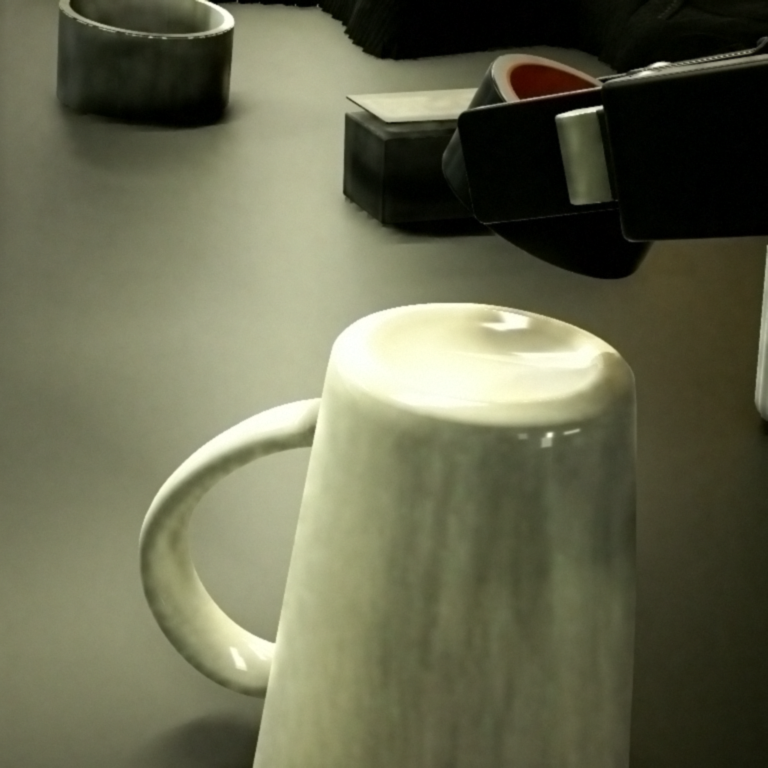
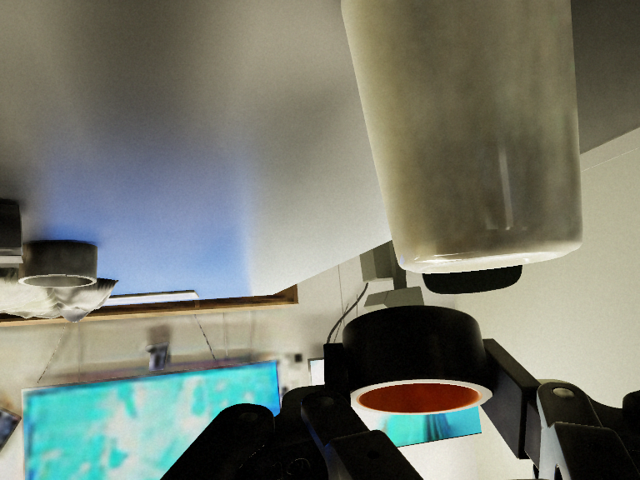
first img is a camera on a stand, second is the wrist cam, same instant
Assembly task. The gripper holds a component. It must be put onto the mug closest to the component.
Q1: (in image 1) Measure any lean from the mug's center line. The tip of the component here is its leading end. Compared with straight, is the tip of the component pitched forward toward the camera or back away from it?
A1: The tip is pitched back away from the camera.

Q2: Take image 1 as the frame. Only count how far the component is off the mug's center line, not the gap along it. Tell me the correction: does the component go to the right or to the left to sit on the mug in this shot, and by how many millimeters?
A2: To the left, 8.1 millimeters

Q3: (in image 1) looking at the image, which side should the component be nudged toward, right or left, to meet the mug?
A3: left

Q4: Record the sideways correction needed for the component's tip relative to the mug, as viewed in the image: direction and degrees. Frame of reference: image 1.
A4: Right, 22.3°

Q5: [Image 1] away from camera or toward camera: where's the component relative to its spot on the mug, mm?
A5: away from camera, 27.5 mm

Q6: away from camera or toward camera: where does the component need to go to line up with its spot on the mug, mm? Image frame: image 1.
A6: toward camera, 27.5 mm

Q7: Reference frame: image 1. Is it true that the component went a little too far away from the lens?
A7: Yes
